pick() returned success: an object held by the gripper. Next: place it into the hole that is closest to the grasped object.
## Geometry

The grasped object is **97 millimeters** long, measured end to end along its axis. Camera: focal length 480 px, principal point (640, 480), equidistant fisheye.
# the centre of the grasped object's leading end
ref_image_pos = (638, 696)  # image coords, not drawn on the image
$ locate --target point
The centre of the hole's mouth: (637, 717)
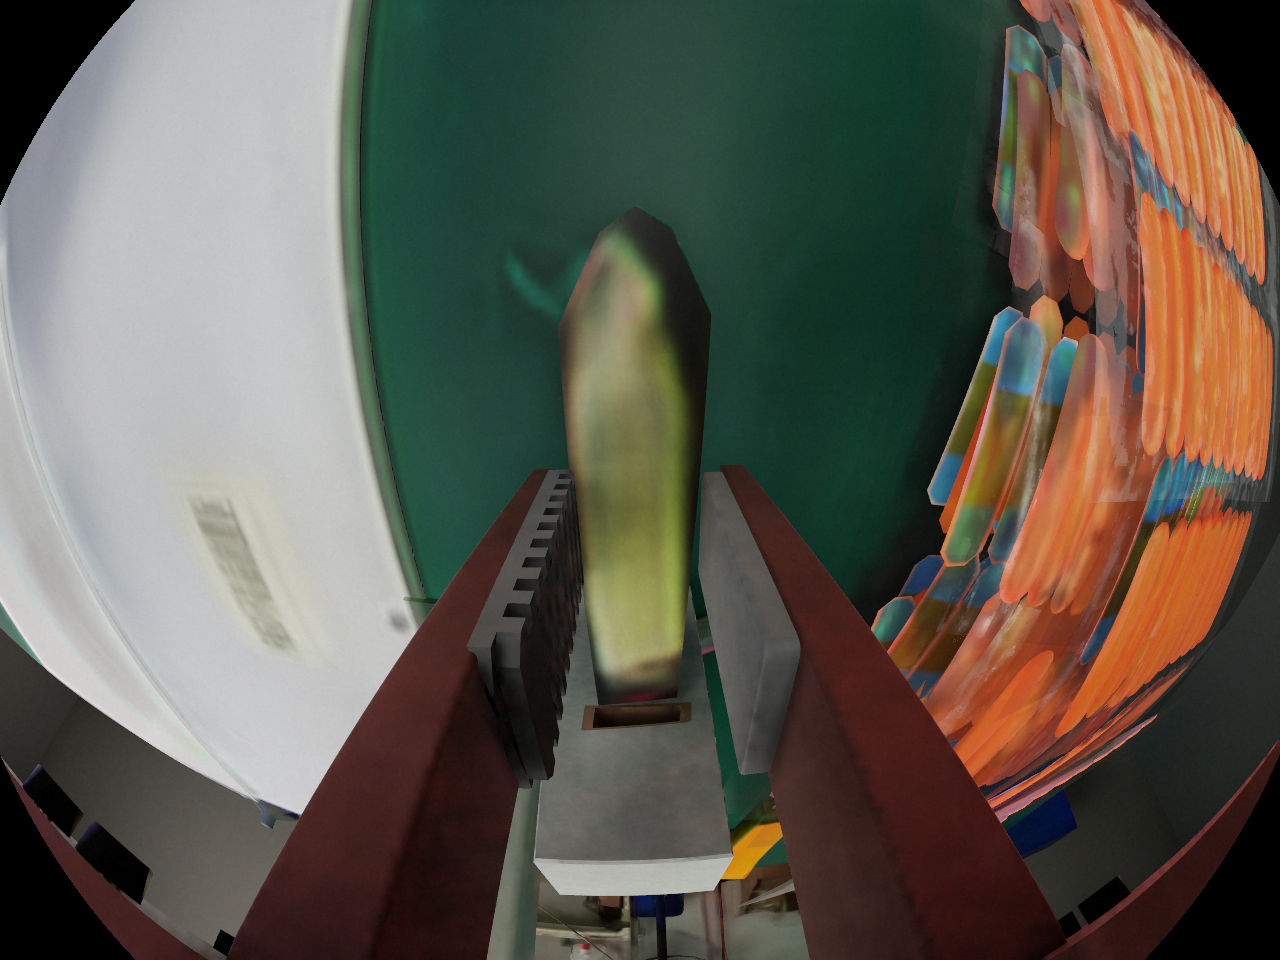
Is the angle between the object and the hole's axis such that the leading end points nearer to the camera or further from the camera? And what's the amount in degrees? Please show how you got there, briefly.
If it were straight, the object would be seen about 35° from end-on
It's seen about 34° from end-on
Its back end leans 35 - 34 = 1° nearer to the camera, so its leading end points further from the camera
So: further, 1 degree
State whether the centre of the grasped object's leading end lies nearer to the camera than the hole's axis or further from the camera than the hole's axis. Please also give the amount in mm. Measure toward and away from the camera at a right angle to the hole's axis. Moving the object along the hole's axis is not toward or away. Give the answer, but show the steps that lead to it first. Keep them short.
Leading end at (638, 696), hole at (637, 717)
Gap along the axis ≈ 0.6 mm
Pushed straight in, it lands at (638, 697)
Its miss has a component of 19.2 px further from the camera
Scale that way ≈ 3.59 px/mm
Offset = 19.2 / 3.59 = 5.3 mm
So: further, 5.3 mm
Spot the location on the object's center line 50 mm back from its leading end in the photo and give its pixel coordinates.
(633, 518)
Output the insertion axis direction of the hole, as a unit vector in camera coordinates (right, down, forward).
[0.01, 0.87, 0.49]
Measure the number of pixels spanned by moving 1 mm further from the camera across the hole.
3.7
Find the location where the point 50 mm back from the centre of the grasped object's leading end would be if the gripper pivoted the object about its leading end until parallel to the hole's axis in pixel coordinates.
(634, 515)
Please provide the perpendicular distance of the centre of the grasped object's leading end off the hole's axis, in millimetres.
5.4 mm
